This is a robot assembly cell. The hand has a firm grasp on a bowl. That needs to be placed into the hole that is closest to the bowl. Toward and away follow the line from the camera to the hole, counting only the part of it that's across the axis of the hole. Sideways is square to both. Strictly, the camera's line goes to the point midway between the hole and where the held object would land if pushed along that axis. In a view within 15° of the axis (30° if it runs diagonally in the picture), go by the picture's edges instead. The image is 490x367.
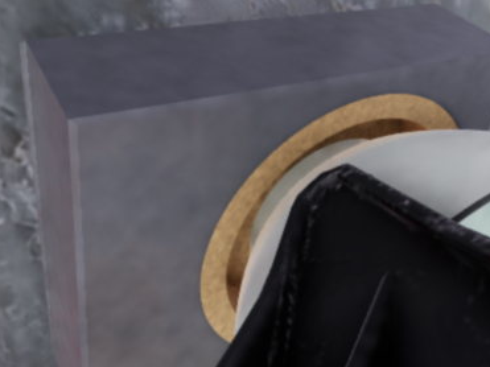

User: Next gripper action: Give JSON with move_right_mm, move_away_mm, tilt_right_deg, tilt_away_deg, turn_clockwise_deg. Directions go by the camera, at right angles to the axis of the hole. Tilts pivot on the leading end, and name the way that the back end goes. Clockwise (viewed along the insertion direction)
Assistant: {"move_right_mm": 0.2, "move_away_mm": 16.8, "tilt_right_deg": 0, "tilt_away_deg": 0, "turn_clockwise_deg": 0}

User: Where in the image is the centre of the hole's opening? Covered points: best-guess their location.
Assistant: [344, 232]

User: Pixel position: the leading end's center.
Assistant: [327, 214]

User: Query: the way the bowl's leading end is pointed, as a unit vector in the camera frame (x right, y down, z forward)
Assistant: [-0.53, -0.50, 0.69]

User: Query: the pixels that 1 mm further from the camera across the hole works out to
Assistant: 1.7

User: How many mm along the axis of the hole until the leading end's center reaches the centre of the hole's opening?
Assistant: 2.1 mm

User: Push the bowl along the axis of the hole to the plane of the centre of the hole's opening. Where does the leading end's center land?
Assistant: [323, 210]

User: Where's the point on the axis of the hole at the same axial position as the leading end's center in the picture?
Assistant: [348, 236]
